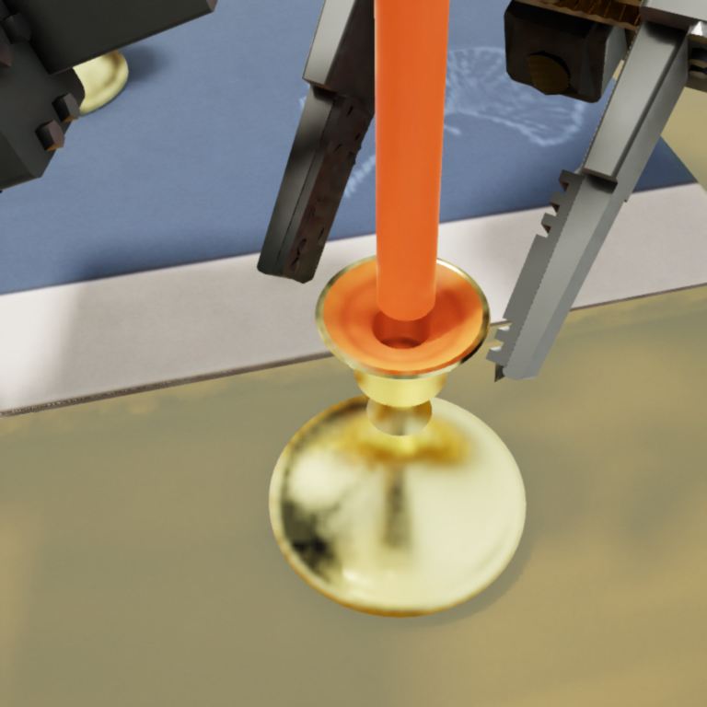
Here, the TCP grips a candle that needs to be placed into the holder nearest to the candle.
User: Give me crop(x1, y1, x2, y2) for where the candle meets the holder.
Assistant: crop(280, 160, 550, 430)
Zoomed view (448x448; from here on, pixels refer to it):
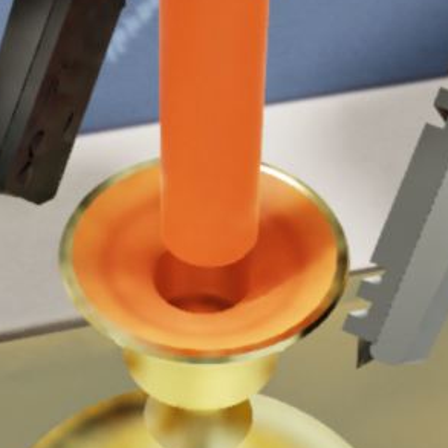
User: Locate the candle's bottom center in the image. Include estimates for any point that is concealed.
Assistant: (209, 238)
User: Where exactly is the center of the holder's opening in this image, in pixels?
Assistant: (203, 247)
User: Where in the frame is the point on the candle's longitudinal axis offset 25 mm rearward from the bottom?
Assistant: (212, 59)
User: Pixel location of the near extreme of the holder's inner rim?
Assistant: (200, 344)
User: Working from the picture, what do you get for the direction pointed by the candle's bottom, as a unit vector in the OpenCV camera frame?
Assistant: [0.03, 0.73, 0.68]
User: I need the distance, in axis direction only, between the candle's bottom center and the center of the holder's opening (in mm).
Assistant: 1.4 mm
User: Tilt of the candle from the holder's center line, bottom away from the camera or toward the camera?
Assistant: toward
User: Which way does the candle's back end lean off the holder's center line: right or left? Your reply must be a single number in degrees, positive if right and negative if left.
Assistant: -0.6
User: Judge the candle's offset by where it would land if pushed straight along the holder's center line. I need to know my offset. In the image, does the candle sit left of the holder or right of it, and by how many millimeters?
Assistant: Right of it, 0.6 mm
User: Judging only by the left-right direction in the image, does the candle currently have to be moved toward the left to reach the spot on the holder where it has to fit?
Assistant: Yes
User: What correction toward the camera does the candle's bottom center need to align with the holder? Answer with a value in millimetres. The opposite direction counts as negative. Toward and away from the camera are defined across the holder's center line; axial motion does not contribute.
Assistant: 0.2
